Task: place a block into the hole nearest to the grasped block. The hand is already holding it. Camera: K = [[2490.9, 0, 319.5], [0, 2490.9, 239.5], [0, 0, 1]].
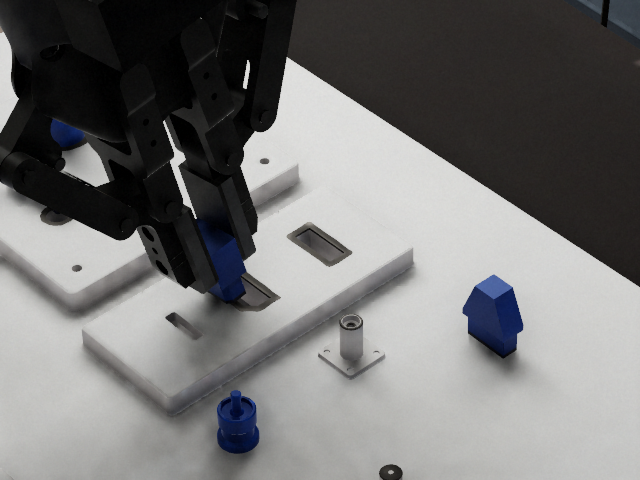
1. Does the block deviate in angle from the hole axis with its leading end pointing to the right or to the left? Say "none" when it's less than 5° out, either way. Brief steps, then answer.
Leading end at (224,290)
20 mm back along its center line: (208,249)
If it were straight, that would be at (221,248)
The difference has a component of 13.0 px to the left
At about 2.84 px/mm, that's 13.0 / 2.84 = 4.6 mm
Its tail end leans asin(4.6 / 20) = 13° that way, so its leading end points to the right
Final answer: right
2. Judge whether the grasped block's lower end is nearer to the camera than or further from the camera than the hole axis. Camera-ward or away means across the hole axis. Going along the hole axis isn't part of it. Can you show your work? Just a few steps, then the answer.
Leading end at (224,290), hole at (243,291)
Gap along the axis ≈ 2.8 mm
Pushed straight in, it lands at (224,296)
Its miss has a component of 4.3 px nearer to the camera
Scale that way ≈ 1.86 px/mm
Offset = 4.3 / 1.86 = 2.3 mm
Final answer: nearer
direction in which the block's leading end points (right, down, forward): [0.25, 0.74, 0.63]
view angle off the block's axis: 51°
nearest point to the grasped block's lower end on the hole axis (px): (243,285)
